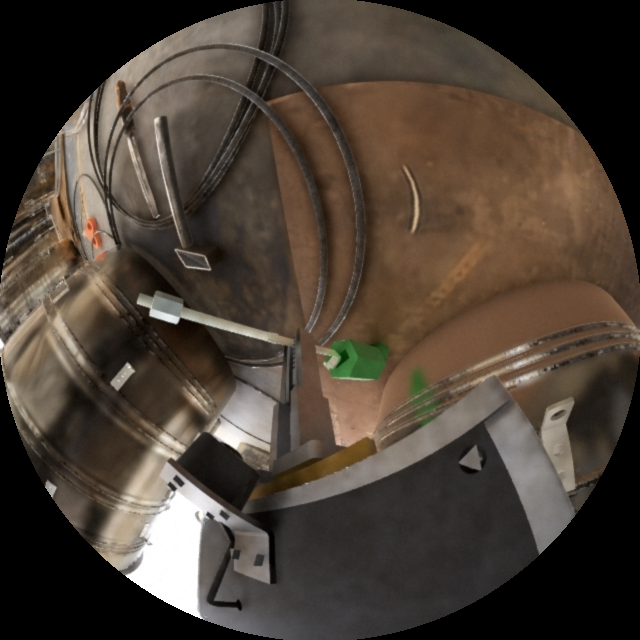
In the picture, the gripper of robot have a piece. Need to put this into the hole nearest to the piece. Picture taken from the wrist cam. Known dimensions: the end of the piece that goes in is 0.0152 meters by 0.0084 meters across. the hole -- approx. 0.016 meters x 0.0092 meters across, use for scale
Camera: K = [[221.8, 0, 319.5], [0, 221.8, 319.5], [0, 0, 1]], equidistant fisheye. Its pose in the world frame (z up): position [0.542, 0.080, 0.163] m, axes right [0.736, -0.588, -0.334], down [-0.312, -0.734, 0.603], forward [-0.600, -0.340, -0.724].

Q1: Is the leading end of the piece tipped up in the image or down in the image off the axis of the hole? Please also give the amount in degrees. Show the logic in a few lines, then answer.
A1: Leading end at (335, 360)
50 mm back along its center line: (287, 350)
If it were straight, that would be at (287, 351)
The difference has a component of 0.8 px up in the image
At about 1.46 px/mm, that's 0.8 / 1.46 = 0.5 mm
Its back end leans asin(0.5 / 50) = 1° that way, so its leading end points down in the image
Final answer: 1 deg down
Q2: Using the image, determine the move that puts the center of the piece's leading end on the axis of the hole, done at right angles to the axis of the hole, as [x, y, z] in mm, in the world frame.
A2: [3.9, 0.7, -0.8]
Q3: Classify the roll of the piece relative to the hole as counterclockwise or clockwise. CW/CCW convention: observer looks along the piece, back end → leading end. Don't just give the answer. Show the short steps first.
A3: Across its leading end, its midline runs from (331, 366) to (339, 354)
Matched to the hole, that would run from (330, 364) to (340, 356)
So it's rolled about 20° counterclockwise
Final answer: counterclockwise
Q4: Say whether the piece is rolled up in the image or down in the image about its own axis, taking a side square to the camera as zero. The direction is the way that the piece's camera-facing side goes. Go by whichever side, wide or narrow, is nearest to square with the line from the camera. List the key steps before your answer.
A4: Across its leading end, its midline runs from (331, 366) to (339, 354)
Square to the camera, that would run from (334, 367) to (336, 353)
So it's rolled about 28° down in the image
Final answer: down
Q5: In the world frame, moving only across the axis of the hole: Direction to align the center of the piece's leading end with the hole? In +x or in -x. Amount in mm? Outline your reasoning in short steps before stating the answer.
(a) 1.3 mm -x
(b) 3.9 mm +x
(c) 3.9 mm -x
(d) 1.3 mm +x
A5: Move down in the image ≈ -2.3 mm, along [-0.35, -0.54, 0.76]
Move away from the camera ≈ -3.3 mm, along [-0.94, 0.17, -0.31]
x: -2.3 × -0.35 + -3.3 × -0.94 = 3.9 mm
Final answer: b
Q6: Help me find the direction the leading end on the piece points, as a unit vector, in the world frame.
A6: [0.04, -0.83, -0.56]
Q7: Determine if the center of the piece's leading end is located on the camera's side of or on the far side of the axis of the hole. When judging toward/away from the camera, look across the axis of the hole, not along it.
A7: far side
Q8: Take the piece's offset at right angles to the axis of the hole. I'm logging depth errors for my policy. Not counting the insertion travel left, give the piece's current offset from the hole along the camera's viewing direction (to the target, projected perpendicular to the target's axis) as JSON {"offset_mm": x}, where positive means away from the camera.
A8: {"offset_mm": 3.3}
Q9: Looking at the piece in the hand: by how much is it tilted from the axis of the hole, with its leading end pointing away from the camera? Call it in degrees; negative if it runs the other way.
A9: 0
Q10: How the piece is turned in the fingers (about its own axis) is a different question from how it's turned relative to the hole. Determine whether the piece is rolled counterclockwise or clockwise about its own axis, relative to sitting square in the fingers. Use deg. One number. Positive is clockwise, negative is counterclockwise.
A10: -16
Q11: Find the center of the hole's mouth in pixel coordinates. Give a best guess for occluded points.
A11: (340, 358)
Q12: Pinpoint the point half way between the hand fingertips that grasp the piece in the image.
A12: (299, 340)
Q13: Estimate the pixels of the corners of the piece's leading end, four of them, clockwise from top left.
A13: (336, 351), (342, 357), (334, 369), (329, 363)
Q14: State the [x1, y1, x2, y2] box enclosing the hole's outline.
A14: [332, 348, 349, 368]
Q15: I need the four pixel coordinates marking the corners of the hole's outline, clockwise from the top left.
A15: (332, 359), (345, 348), (349, 358), (336, 368)
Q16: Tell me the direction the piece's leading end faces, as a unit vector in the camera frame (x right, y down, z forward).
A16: [0.70, 0.26, 0.66]
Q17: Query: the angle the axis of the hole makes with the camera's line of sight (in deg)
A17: 40
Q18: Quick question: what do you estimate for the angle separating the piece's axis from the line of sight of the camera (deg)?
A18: 42
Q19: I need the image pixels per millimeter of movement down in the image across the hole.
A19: 1.2
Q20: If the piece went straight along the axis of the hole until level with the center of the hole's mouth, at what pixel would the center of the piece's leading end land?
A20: (337, 361)
